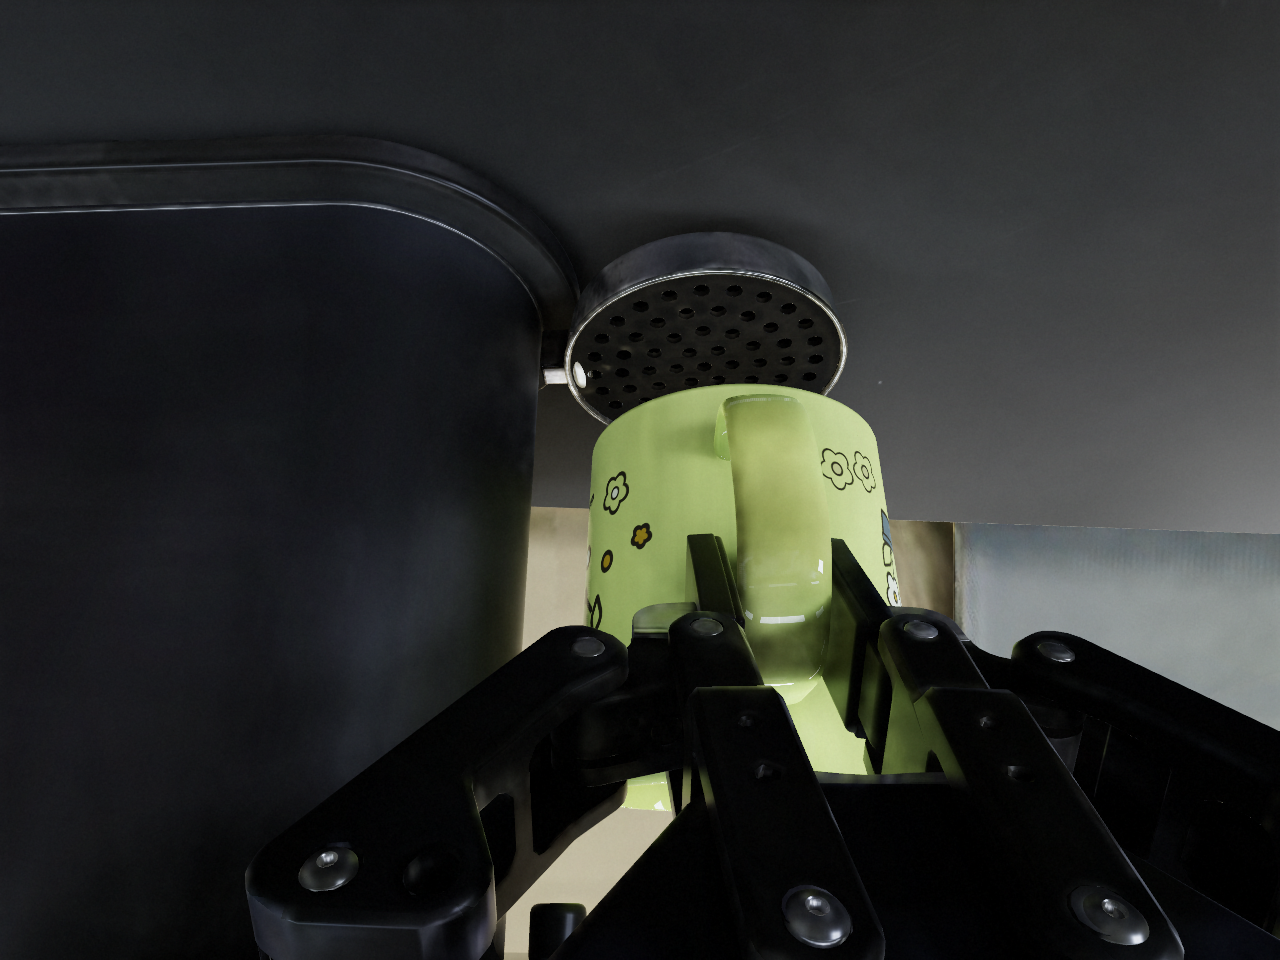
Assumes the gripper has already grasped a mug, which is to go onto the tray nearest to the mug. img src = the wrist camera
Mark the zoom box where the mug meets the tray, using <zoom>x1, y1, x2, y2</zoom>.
<zoom>380, 60, 1040, 720</zoom>
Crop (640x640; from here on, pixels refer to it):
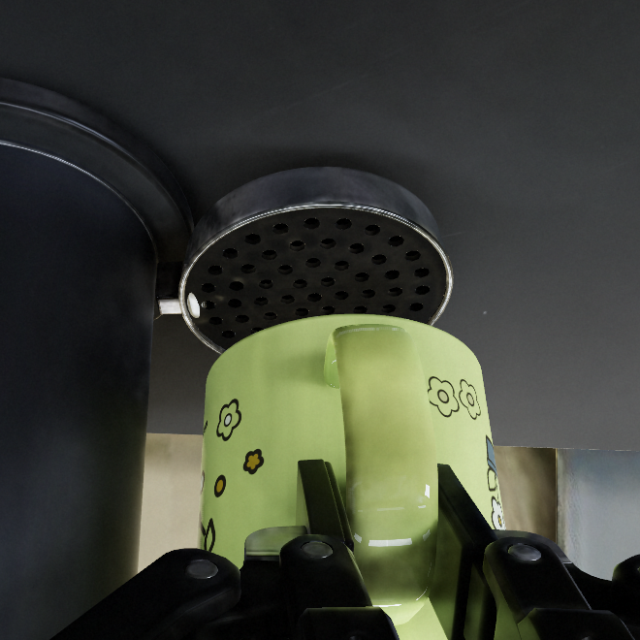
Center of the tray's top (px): (303, 301)
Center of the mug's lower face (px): (341, 386)
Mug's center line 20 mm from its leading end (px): (343, 445)
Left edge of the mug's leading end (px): (207, 391)
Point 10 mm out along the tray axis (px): (304, 326)
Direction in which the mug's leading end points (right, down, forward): [0.01, -0.90, 0.45]
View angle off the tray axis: 54°
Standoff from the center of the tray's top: 33.3 mm
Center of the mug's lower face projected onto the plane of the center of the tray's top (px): (335, 298)
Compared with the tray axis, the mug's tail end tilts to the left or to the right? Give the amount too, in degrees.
1° left
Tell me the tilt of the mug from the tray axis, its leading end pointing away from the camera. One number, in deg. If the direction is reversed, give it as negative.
-2
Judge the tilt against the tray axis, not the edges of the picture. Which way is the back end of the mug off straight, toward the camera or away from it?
Away from the camera, by 2°.
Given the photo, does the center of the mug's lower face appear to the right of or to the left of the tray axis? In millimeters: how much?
10.5 mm right
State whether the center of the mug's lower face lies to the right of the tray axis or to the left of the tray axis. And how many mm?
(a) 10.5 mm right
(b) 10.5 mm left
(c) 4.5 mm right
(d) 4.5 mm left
a
